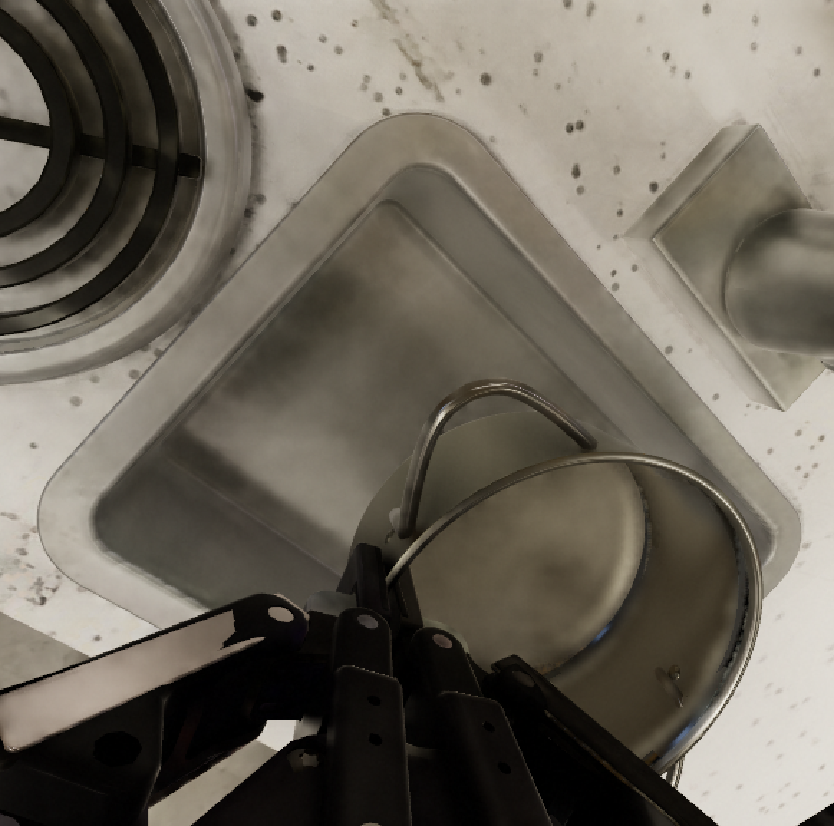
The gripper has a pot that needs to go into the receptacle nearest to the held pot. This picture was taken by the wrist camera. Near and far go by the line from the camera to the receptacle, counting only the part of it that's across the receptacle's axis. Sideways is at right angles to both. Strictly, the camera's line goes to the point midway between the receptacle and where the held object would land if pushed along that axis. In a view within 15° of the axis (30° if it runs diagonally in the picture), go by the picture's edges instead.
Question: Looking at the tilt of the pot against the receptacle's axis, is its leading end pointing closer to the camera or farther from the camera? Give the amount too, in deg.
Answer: 0°

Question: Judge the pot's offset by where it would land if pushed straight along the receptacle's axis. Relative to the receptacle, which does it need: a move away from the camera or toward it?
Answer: toward

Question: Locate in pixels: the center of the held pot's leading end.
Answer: (501, 554)

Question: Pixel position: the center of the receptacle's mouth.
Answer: (492, 539)

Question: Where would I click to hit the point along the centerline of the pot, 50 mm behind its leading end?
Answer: (556, 637)

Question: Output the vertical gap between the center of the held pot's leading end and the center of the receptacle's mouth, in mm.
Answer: 1.5 mm

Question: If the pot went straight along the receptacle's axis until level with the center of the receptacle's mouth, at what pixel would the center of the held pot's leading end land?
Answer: (500, 552)

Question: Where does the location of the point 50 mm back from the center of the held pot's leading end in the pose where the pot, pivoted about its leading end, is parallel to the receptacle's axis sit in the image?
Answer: (556, 636)

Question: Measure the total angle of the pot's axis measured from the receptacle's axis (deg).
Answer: 0°
